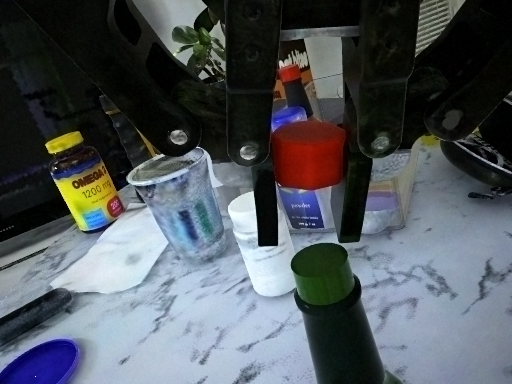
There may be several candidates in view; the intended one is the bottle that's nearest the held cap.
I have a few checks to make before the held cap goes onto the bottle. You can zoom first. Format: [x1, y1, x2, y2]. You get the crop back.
[230, 110, 440, 320]
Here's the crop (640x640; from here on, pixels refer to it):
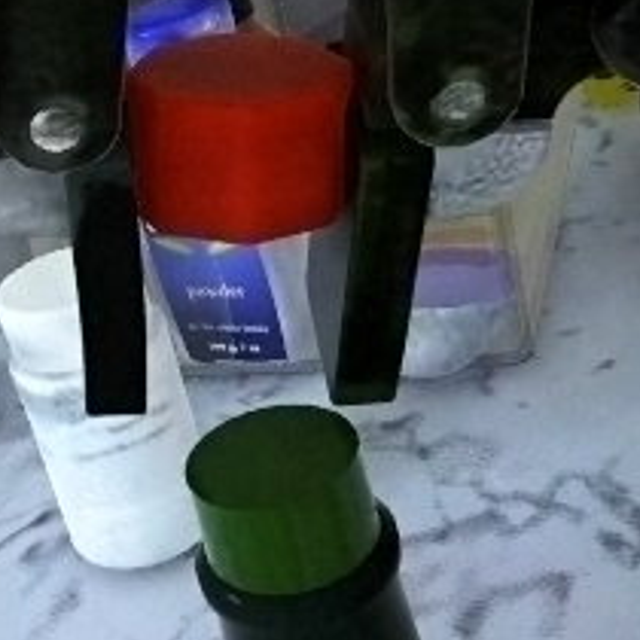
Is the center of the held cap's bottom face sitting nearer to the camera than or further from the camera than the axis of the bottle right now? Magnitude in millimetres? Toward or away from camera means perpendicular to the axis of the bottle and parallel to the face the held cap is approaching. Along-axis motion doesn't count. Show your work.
Leading end at (236, 194), bottle at (270, 454)
Gap along the axis ≈ 29.8 mm
Pushed straight on, it lands at (298, 423)
Its miss has a component of 22.6 px further from the camera
Scale that way ≈ 4.85 px/mm
Offset = 22.6 / 4.85 = 4.7 mm
Answer: 4.7 mm further
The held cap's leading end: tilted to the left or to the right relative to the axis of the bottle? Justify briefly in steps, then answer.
Leading end at (236, 194)
10 mm back along its center line: (236, 106)
If it were straight, that would be at (213, 108)
The difference has a component of 22.2 px to the right
At about 9.7 px/mm, that's 22.2 / 9.7 = 2.3 mm
Its upper end leans asin(2.3 / 10) = 13° that way, so its leading end points to the left
Answer: left
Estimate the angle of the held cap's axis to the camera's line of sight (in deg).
65
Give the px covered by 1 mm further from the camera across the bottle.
5.0
